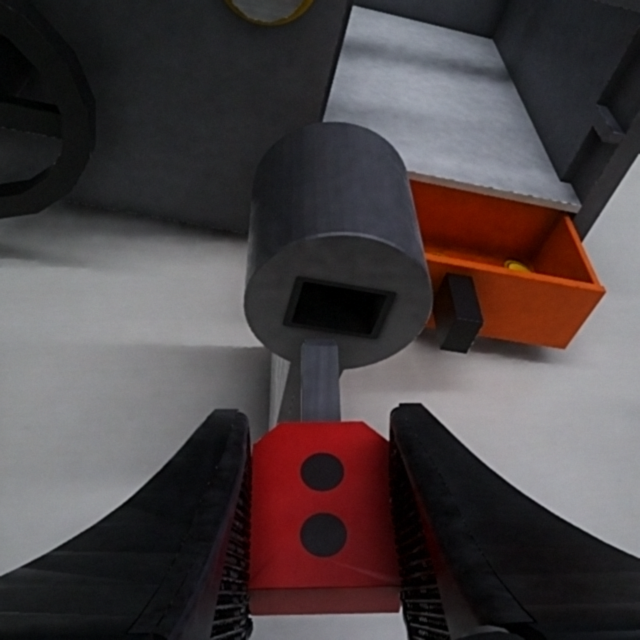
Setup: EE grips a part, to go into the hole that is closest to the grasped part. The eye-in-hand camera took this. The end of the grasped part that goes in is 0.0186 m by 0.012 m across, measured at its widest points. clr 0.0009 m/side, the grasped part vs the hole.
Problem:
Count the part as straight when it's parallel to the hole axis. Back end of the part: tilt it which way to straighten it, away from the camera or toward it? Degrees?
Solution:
Toward the camera, 2°

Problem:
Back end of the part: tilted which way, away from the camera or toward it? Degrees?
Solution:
Away from the camera, 2°

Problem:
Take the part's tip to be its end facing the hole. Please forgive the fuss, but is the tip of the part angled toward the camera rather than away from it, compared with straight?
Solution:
Yes

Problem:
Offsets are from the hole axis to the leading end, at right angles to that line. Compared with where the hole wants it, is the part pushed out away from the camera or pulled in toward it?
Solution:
Pulled in

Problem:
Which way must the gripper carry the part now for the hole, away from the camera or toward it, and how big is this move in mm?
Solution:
Away from the camera, 2.9 mm.

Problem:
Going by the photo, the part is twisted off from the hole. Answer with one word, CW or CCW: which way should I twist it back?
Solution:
CW

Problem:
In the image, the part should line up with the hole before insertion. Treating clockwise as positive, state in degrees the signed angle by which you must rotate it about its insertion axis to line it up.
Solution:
+14°

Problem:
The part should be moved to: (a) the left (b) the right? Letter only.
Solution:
b
